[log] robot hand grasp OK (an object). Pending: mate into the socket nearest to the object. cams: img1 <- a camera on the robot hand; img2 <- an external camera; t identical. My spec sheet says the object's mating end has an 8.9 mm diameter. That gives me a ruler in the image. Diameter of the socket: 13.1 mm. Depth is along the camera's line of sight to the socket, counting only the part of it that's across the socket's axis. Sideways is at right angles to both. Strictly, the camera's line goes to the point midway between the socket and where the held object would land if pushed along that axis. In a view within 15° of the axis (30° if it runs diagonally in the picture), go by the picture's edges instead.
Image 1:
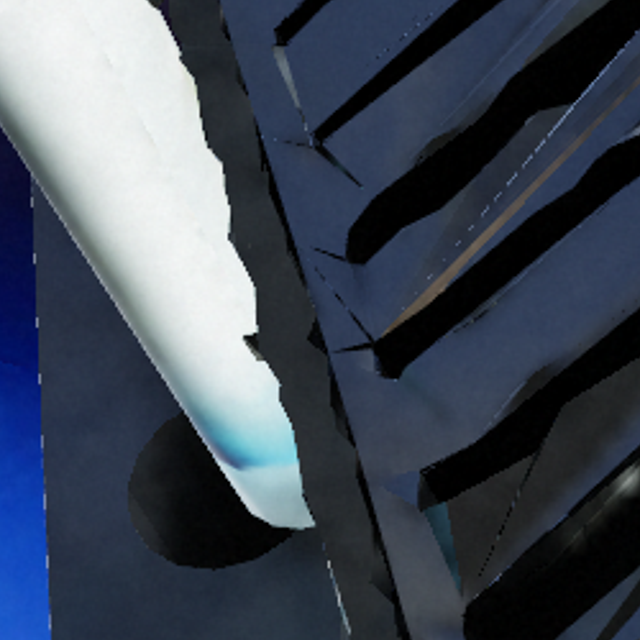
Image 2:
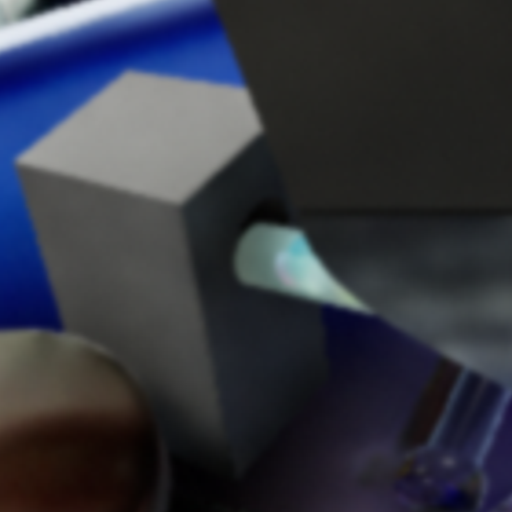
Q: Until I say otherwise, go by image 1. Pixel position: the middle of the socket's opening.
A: [224, 478]
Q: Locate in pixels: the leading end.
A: [303, 462]
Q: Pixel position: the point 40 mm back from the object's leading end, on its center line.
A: [71, 57]
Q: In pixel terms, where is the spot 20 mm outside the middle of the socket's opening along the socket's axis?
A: [115, 292]
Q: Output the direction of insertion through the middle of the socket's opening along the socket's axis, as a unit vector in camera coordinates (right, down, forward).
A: [0.36, 0.63, 0.69]
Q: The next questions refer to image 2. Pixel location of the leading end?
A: [254, 253]
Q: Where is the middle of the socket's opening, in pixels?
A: [262, 239]
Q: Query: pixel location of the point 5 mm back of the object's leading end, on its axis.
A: [285, 260]
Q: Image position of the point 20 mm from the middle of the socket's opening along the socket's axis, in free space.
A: [396, 275]
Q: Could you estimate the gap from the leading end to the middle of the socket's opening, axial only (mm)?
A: 2.7 mm
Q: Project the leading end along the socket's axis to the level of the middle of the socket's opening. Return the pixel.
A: [238, 249]
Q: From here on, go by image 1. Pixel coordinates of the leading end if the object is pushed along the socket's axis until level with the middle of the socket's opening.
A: [315, 485]
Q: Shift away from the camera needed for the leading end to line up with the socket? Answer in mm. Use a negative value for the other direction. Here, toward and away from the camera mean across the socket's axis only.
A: 3.9
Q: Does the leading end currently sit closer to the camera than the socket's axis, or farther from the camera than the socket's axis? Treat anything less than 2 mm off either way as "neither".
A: closer
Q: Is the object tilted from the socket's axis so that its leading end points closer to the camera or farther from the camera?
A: farther
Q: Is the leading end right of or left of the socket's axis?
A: right
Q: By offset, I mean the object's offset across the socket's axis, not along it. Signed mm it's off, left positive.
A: -4.8 mm
